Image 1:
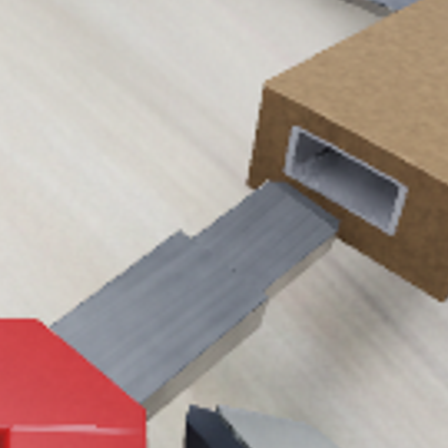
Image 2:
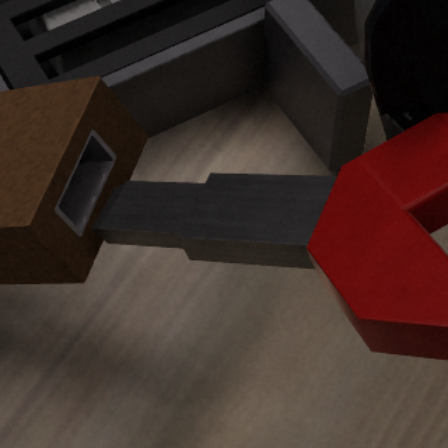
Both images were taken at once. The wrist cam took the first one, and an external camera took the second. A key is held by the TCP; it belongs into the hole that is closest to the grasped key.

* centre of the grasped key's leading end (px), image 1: [311, 204]
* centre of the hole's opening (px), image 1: [343, 179]
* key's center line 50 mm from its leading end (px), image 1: [49, 412]
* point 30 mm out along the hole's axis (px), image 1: [206, 273]
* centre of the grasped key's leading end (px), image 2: [104, 211]
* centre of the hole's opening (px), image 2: [86, 182]
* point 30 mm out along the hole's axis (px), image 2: [226, 170]
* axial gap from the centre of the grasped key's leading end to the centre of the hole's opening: 2 mm
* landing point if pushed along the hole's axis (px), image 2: [96, 211]
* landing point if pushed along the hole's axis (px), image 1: [319, 199]
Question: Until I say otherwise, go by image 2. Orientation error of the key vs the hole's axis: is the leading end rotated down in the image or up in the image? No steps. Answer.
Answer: up
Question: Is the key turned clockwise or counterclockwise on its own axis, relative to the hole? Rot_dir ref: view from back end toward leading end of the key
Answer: clockwise
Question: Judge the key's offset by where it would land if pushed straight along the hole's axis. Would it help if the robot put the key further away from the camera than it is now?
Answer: No
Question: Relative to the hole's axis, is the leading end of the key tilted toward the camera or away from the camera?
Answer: toward
